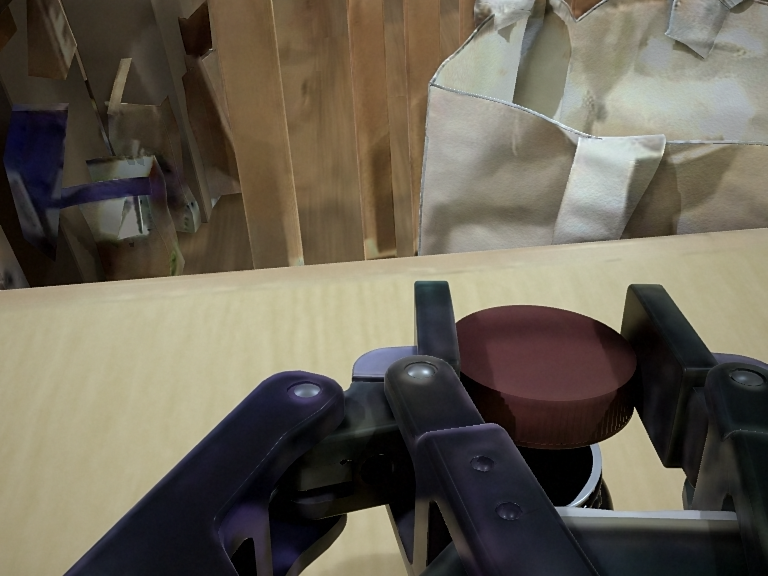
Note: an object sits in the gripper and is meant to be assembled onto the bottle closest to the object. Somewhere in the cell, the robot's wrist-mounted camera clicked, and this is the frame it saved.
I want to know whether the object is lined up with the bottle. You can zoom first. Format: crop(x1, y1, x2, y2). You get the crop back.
crop(320, 216, 680, 576)
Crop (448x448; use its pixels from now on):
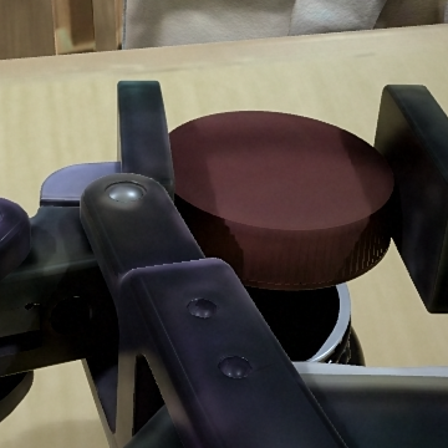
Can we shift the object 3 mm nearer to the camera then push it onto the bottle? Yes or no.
No. That move goes the wrong way. Swing the object's tail end 16° nearer to the camera, pivoting on its lower end. Shift the object 3 mm further from the camera. Then guide it straight on.
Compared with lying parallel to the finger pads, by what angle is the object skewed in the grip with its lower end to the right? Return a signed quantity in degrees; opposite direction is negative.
0
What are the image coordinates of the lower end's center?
x=266, y=216
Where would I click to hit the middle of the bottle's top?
x=258, y=292
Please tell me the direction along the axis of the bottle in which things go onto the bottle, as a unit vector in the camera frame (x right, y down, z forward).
[0.05, 0.75, 0.66]
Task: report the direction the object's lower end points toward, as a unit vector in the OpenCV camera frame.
[-0.01, 0.90, 0.43]
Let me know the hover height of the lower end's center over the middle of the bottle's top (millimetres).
26 mm
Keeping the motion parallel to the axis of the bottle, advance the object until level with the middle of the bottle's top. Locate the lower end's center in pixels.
x=255, y=304
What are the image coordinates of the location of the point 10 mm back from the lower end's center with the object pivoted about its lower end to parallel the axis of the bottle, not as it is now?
x=271, y=176
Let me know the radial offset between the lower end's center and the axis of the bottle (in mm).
3 mm
